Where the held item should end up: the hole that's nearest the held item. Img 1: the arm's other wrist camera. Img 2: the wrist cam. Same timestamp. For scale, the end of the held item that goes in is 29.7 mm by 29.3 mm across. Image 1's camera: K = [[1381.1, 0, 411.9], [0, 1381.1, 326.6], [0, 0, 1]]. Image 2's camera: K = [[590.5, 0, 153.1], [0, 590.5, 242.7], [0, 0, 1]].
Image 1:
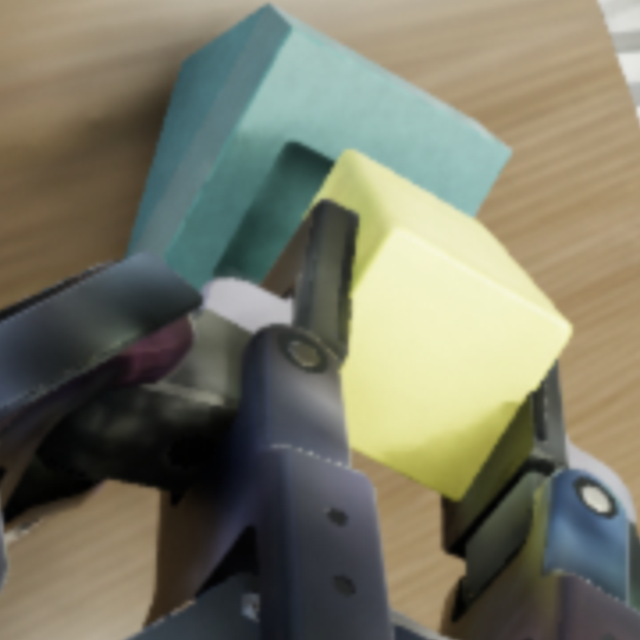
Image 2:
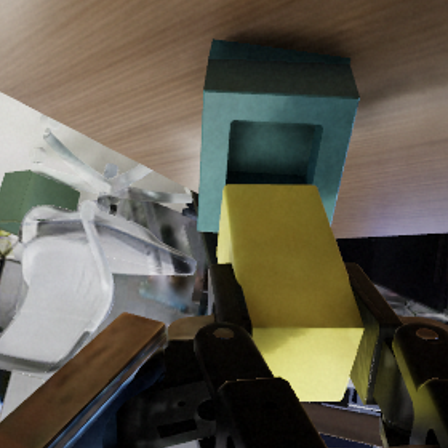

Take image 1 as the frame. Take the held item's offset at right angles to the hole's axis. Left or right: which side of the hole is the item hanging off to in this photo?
right
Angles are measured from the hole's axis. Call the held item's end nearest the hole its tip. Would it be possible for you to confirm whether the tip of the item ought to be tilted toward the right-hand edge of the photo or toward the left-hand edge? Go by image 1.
It ought to be tilted toward the left-hand edge.
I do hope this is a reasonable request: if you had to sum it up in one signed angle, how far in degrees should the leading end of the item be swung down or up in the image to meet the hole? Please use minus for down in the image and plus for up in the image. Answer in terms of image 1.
+5°
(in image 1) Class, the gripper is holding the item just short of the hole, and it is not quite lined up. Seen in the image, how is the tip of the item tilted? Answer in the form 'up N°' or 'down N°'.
down 5°
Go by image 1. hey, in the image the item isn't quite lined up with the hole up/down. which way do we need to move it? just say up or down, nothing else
down
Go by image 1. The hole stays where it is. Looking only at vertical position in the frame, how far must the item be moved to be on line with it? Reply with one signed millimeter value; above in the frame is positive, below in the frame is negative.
-5 mm
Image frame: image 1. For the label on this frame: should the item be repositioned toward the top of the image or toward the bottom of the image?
Bottom
